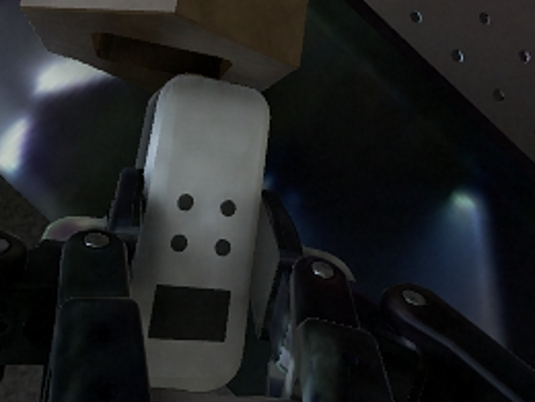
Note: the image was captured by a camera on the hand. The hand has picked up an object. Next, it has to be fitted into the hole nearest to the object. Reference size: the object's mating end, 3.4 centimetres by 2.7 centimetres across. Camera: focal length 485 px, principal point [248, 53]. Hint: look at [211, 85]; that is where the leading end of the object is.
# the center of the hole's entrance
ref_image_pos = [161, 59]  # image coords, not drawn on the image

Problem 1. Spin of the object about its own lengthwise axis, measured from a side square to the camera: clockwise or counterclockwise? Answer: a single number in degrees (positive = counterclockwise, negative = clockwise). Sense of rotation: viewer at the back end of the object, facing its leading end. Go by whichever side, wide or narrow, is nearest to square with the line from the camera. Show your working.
Across its leading end, its midline runs from [171, 77] to [248, 94]
Square to the camera, that would run from [170, 79] to [251, 91]
So it's rolled about 16° clockwise
Answer: -16
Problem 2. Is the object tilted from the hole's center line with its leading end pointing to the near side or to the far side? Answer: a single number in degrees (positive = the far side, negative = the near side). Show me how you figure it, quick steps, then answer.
If it were straight, the object would be seen about 78° from end-on
It's seen about 76° from end-on
Its back end leans 78 - 76 = 2° to the near side, so its leading end points to the far side
Answer: 2
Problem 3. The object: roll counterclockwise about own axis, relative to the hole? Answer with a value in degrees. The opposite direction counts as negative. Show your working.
Across its leading end, its midline runs from [171, 77] to [248, 94]
Matched to the hole, that would run from [170, 78] to [250, 93]
So it's rolled about 8° clockwise
Answer: -8
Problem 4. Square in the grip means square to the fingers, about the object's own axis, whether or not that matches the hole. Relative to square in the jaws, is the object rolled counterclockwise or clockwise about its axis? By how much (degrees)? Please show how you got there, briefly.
Across its leading end, its midline runs from [171, 77] to [248, 94]
Square in the fingers, that would run from [170, 78] to [250, 92]
So it's rolled about 10° clockwise
Answer: 10° clockwise
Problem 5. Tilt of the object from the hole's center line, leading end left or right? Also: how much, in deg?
1° left
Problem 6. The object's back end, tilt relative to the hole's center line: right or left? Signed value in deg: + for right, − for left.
1
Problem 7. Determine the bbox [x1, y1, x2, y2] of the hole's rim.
[89, 29, 236, 82]
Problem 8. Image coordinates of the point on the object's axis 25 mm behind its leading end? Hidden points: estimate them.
[198, 166]
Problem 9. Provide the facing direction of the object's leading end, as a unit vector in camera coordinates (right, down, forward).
[0.13, -0.94, 0.31]
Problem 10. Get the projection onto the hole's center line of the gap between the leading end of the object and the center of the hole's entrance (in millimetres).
2.0
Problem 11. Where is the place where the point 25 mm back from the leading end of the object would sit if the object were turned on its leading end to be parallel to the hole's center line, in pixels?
[197, 166]
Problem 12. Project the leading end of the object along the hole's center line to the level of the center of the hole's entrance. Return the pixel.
[212, 79]
